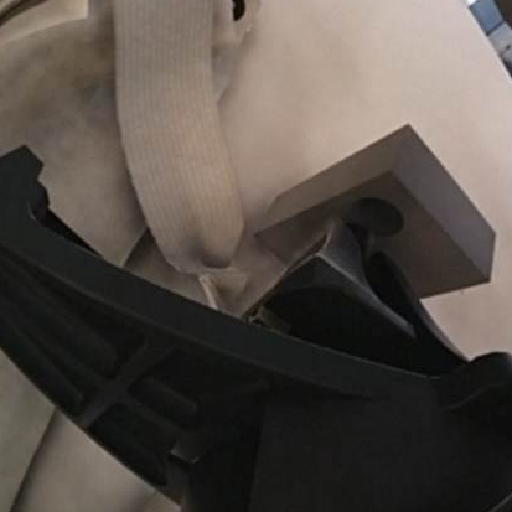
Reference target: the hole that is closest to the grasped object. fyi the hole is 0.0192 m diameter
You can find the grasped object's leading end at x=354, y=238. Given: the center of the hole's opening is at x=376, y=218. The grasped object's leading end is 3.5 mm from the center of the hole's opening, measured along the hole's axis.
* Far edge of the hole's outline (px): x=369, y=234
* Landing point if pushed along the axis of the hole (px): x=357, y=230

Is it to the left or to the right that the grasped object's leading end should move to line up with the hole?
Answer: Right

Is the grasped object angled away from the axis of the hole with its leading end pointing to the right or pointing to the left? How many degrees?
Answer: 4 deg left

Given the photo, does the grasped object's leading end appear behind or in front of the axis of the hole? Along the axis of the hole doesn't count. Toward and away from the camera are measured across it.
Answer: Behind

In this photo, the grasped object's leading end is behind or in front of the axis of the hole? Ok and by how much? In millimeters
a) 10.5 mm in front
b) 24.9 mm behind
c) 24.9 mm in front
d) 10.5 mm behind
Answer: d

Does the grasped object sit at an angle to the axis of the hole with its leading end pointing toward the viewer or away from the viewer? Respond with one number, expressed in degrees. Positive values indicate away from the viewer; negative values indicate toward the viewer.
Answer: 8

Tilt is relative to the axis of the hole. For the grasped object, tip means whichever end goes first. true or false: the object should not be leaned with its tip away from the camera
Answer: true
